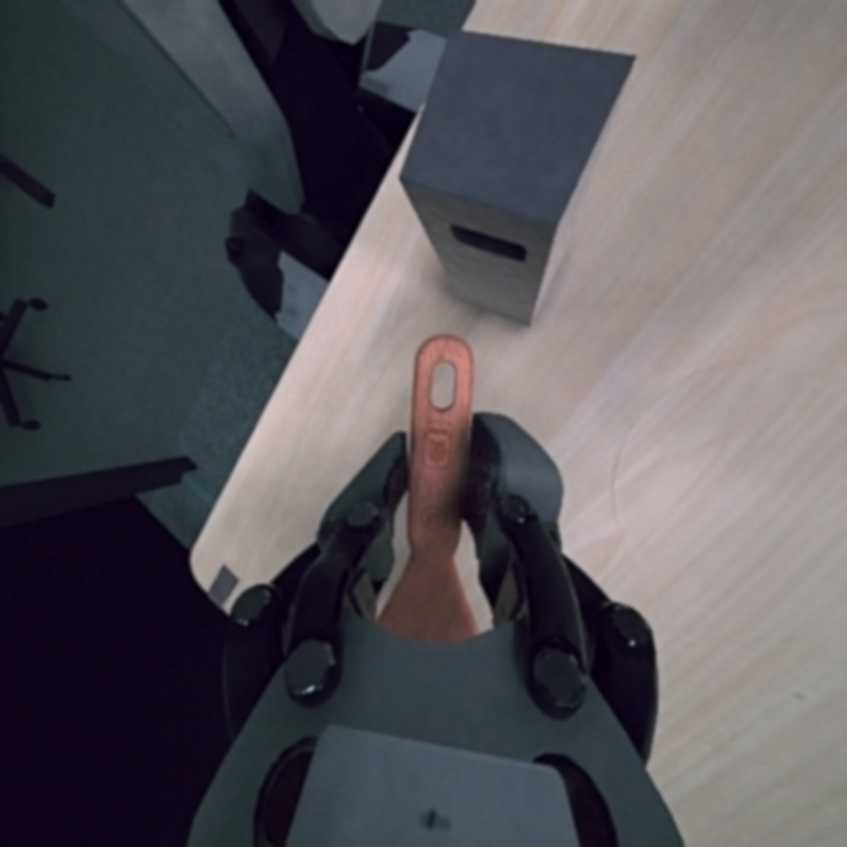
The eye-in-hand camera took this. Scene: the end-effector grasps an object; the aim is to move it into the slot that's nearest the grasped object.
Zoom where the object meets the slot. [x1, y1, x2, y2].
[190, 60, 640, 510]
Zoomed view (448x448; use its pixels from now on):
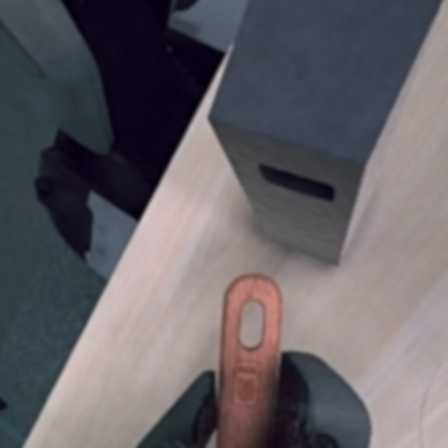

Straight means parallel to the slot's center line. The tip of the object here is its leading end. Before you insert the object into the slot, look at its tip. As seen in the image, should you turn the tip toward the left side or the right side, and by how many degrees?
The right side, 20 degrees

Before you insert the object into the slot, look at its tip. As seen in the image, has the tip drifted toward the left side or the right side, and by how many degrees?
The left side, 20 degrees

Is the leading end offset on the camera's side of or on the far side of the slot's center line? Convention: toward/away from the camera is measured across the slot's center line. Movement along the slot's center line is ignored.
far side

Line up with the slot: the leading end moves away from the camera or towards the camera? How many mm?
towards, 15.2 mm

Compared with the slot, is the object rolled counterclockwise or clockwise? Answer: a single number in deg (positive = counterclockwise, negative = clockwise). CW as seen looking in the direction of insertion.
-14

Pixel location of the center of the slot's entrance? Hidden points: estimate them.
(296, 183)

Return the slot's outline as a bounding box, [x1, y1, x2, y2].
[258, 164, 335, 201]

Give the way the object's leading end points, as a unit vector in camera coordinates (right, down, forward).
[0.06, -0.98, -0.17]

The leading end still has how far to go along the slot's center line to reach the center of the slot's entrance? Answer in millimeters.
31.1 mm

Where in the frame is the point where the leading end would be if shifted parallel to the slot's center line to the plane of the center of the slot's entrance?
(287, 198)

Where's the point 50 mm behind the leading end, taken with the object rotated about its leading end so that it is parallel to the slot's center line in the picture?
(209, 382)
